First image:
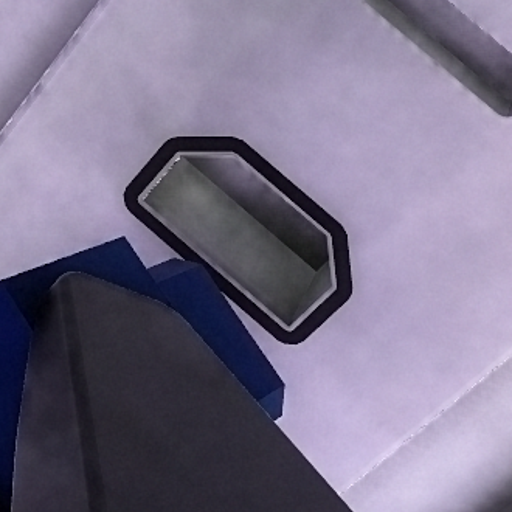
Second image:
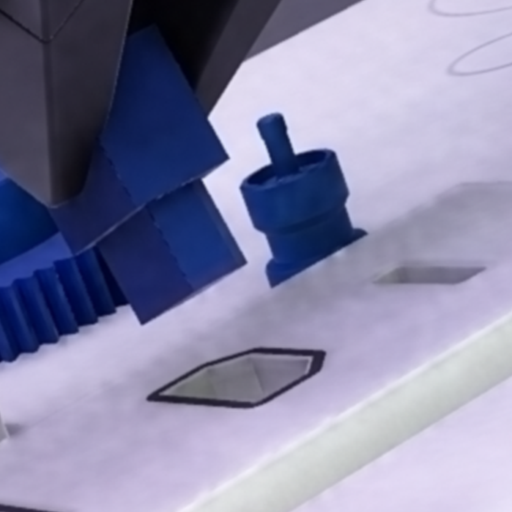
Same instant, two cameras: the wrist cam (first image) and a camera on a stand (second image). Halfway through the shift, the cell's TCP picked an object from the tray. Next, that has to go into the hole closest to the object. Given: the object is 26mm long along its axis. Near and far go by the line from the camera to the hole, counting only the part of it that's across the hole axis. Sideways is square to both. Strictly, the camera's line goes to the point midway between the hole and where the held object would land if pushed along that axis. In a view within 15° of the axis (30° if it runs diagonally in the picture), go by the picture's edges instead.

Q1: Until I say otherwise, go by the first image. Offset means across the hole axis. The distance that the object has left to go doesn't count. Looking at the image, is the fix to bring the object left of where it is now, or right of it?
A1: The fix is to bring it left.
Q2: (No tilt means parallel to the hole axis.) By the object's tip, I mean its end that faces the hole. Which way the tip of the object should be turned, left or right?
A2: It should be turned to the left.
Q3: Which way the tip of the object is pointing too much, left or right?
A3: It points too much to the right.
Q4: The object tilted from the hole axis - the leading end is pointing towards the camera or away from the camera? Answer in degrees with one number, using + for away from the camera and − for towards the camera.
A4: +4
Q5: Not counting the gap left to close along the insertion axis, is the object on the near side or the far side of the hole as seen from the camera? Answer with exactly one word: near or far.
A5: far
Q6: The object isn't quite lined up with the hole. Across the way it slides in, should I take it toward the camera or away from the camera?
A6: toward
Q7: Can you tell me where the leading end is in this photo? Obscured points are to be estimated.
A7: [212, 346]
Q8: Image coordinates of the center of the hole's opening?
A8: [246, 230]
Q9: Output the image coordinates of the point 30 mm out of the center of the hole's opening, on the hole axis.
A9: [136, 398]
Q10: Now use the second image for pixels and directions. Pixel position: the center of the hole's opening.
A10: [244, 376]
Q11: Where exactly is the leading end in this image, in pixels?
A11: [197, 293]
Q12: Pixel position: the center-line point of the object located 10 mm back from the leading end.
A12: [151, 210]
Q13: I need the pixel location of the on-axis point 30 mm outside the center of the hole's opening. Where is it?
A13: [149, 121]
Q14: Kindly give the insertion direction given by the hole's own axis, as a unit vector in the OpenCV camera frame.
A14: [0.35, 0.87, 0.34]
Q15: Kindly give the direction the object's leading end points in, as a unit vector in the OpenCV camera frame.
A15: [0.49, 0.87, 0.07]
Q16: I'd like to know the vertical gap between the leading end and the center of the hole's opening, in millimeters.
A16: 12.0
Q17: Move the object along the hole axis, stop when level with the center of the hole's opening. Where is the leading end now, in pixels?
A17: [234, 394]
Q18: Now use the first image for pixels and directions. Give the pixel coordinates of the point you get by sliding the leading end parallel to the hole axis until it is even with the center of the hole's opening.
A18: [249, 284]
